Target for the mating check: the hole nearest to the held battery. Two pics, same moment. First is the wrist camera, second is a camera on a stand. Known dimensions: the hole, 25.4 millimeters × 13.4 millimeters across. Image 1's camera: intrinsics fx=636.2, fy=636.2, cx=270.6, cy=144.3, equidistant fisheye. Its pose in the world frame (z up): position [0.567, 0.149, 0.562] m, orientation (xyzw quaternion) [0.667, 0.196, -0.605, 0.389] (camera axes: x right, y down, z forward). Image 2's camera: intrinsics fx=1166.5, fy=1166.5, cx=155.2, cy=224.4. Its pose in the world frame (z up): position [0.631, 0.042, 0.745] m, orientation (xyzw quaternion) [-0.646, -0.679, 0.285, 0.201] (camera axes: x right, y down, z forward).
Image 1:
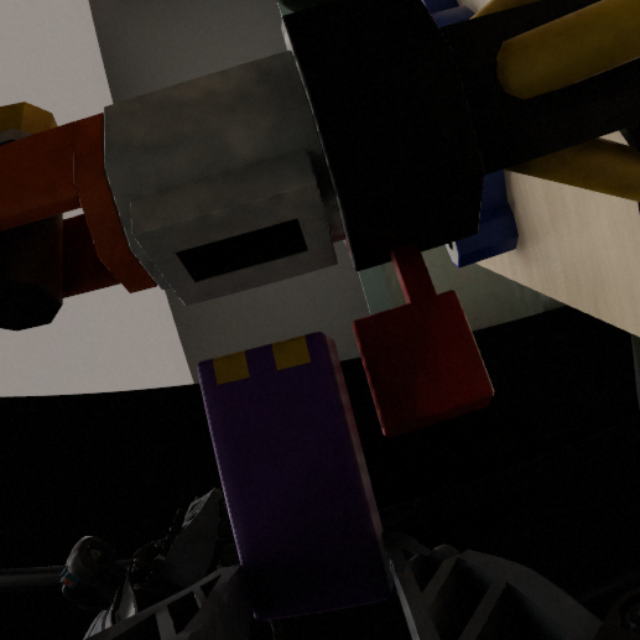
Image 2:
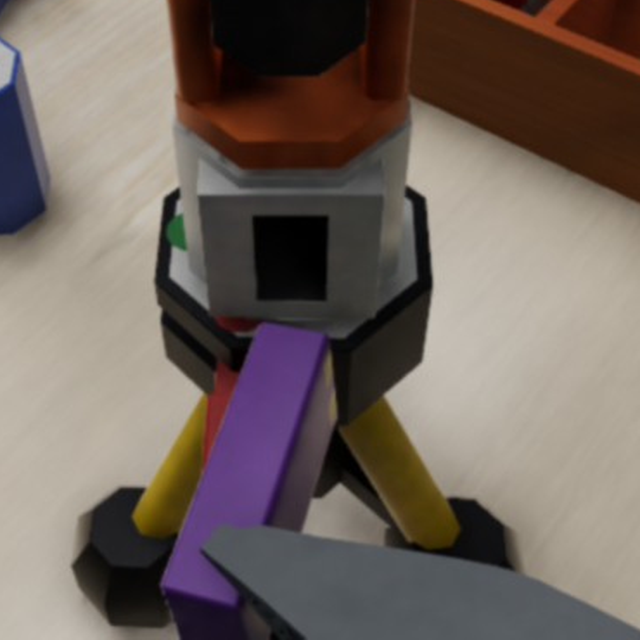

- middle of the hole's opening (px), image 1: (243, 252)
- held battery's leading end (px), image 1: (265, 348)
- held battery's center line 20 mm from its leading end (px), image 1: (290, 454)
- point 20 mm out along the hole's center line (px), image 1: (261, 340)
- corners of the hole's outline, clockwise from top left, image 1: (173, 252), (297, 217), (308, 251), (194, 282)
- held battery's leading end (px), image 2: (300, 367)
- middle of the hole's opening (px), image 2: (290, 260)
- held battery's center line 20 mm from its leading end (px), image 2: (266, 466)
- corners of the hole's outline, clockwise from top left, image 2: (251, 214), (329, 214), (327, 302), (255, 301)
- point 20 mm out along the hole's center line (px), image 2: (289, 351)
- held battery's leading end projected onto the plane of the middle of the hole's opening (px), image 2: (301, 262)
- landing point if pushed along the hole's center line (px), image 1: (244, 246)

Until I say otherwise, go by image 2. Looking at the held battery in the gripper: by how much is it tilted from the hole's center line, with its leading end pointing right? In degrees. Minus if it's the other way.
15

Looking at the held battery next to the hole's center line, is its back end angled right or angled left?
left

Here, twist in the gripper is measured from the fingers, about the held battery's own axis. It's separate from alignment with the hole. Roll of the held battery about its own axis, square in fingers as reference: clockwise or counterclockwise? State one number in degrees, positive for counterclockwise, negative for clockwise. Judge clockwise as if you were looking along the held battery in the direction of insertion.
5

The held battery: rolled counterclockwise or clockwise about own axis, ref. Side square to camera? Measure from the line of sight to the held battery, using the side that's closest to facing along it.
counterclockwise

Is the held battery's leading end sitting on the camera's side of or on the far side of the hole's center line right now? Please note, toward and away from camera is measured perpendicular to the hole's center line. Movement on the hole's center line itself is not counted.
far side

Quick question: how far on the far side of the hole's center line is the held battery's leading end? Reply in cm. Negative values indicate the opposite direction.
0.06

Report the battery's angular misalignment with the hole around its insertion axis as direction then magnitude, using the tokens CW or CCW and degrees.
CCW 5

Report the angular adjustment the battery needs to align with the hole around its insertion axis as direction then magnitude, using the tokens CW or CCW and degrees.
CW 5

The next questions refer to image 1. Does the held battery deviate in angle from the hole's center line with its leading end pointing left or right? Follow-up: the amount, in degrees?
1° left

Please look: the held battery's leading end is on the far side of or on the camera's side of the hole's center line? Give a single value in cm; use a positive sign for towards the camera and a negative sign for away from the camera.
0.19

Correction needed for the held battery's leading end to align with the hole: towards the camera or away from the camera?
away
